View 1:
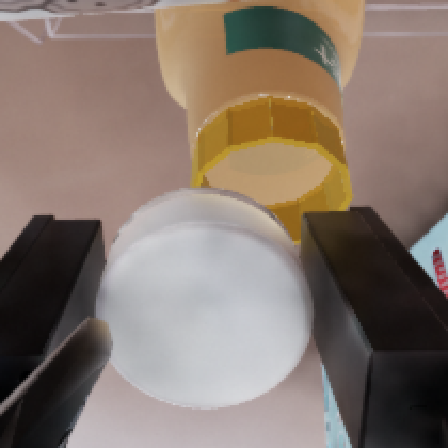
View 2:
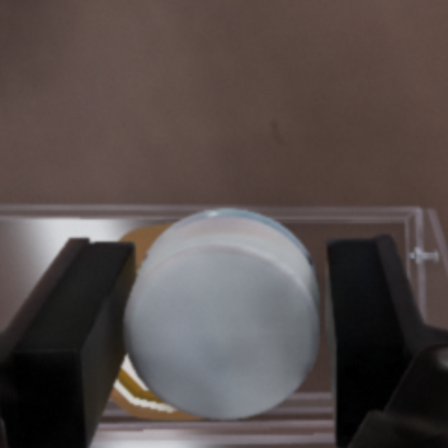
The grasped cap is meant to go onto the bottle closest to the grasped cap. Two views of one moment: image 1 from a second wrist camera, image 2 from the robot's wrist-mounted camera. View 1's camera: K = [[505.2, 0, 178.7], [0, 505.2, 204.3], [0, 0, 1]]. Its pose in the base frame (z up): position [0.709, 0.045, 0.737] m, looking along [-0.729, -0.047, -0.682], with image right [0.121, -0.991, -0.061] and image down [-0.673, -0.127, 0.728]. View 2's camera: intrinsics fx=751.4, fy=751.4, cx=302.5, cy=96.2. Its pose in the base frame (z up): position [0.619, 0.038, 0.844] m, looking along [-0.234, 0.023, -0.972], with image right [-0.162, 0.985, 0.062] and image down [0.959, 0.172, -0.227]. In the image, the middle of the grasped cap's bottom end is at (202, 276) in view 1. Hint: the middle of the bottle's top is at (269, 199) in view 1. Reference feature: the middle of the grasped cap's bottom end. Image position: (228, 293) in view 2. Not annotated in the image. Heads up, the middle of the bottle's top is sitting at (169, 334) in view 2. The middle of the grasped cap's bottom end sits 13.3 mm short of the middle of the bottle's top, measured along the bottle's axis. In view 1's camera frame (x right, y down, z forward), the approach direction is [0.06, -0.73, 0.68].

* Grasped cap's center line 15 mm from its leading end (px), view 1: (203, 317)
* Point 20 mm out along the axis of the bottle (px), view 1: (276, 279)
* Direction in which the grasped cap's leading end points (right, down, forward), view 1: [0.03, -0.35, 0.94]
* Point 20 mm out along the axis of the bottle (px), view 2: (158, 342)
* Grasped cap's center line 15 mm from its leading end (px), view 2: (222, 330)
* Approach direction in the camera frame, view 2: [-0.06, 0.23, 0.97]
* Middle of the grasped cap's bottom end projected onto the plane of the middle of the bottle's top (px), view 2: (230, 292)
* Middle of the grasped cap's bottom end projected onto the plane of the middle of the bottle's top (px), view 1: (204, 227)
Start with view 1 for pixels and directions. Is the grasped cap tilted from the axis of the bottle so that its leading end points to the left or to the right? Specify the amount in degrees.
Left, 4°
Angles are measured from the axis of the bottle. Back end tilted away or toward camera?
toward
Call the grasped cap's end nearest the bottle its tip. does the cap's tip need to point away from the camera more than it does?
no
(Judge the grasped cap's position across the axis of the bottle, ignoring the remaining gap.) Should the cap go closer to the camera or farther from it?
Closer
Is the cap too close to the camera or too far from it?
Too far
